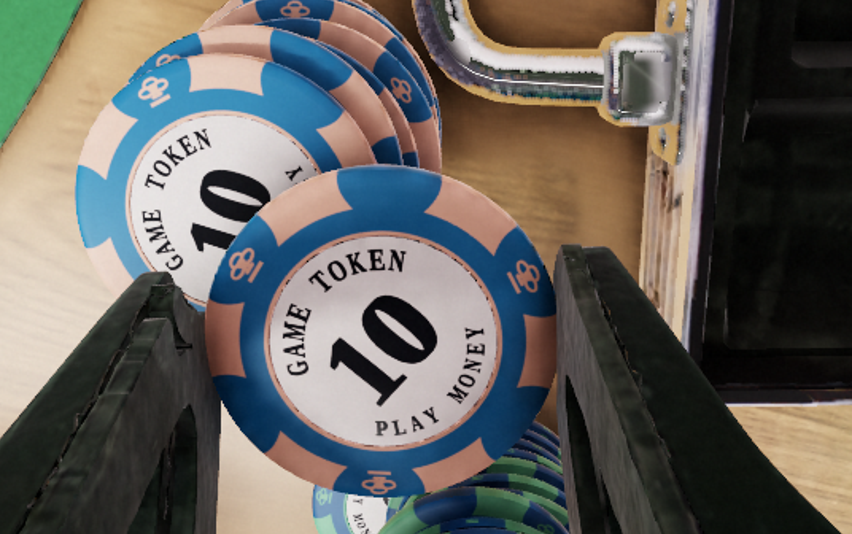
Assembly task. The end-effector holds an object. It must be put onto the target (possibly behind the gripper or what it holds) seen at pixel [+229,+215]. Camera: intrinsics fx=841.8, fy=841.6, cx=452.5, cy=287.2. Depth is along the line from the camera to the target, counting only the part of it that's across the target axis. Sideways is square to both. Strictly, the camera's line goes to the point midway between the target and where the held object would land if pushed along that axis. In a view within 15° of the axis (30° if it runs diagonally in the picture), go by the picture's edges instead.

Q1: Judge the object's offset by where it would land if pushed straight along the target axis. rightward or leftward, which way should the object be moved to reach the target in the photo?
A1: leftward
